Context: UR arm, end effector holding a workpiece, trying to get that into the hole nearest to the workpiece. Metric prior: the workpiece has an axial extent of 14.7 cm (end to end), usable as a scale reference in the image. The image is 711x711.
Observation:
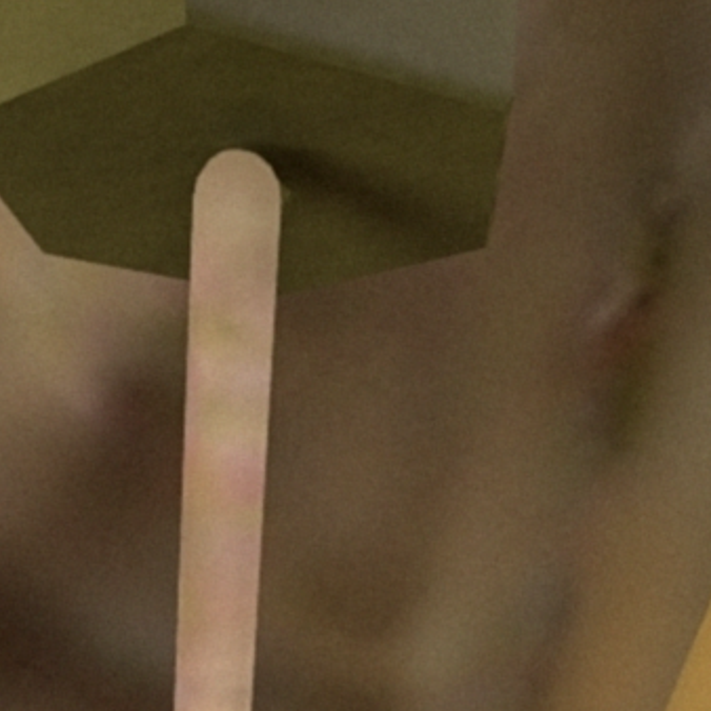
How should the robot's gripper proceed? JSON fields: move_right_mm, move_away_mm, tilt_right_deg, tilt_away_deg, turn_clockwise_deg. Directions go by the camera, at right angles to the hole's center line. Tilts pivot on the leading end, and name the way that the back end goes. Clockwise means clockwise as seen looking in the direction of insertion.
{"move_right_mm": 0.1, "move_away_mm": 5.6, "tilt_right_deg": 1, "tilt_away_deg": -14, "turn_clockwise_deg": 0}
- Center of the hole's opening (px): [241, 193]
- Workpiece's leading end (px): [239, 150]
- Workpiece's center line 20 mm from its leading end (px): [217, 599]
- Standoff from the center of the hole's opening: 1 mm
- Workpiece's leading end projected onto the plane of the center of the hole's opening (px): [239, 138]
